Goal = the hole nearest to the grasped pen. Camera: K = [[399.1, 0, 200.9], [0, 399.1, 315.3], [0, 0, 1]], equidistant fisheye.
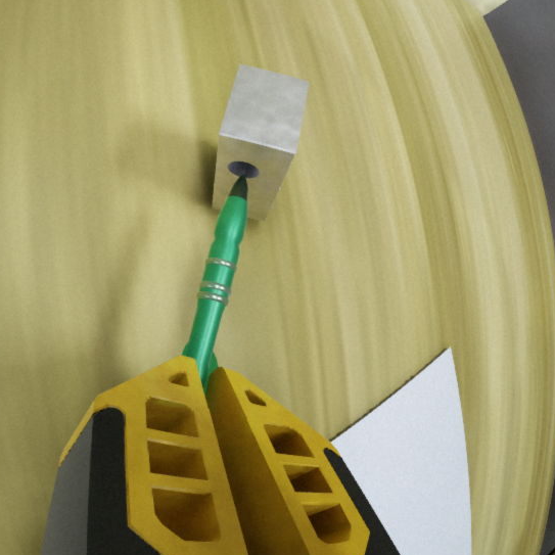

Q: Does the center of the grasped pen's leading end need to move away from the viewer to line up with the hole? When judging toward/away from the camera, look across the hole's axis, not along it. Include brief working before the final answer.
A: Leading end at [243, 176], hole at [243, 170]
Gap along the axis ≈ 4.3 mm
Pushed straight in, it lands at [246, 164]
Its miss has a component of 5.8 px toward the viewer
Scale that way ≈ 1.53 px/mm
Offset = 5.8 / 1.53 = 3.8 mm
Answer: Yes

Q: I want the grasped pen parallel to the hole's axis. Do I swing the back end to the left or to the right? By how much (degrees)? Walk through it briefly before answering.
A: Leading end at [243, 176]
50 mm back along its center line: [203, 333]
If it were straight, that would be at [203, 333]
The difference has a component of 0.5 px to the right
At about 3.6 px/mm, that's 0.5 / 3.6 = 0.1 mm
Its back end leans asin(0.1 / 50) = 0° that way
Answer: 0 degrees

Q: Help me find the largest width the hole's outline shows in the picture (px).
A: 33 px

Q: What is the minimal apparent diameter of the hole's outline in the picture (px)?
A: 16 px

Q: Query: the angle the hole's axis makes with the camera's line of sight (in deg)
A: 61 degrees

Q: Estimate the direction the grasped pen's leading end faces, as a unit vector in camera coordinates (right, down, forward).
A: [0.24, -0.96, 0.14]

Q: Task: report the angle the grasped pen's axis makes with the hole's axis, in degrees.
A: 0 degrees
